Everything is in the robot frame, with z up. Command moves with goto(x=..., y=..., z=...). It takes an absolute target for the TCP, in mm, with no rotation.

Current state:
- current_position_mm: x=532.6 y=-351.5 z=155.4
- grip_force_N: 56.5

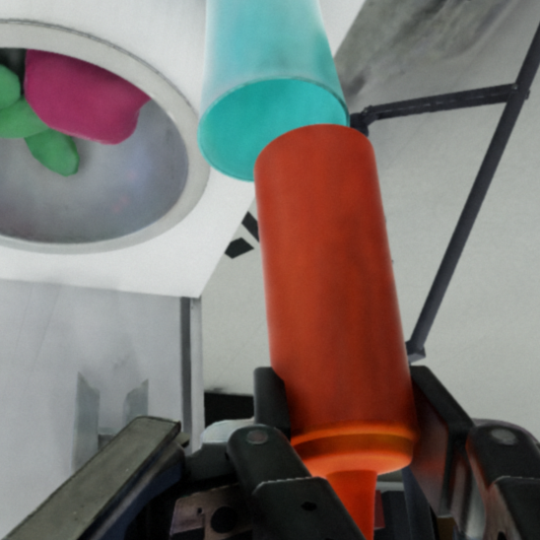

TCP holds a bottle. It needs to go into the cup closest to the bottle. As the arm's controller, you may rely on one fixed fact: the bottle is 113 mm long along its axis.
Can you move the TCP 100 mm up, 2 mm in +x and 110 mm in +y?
goto(x=534.6, y=-241.5, z=255.4)
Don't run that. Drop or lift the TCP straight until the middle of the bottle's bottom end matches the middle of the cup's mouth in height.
goto(x=532.6, y=-351.5, z=139.2)
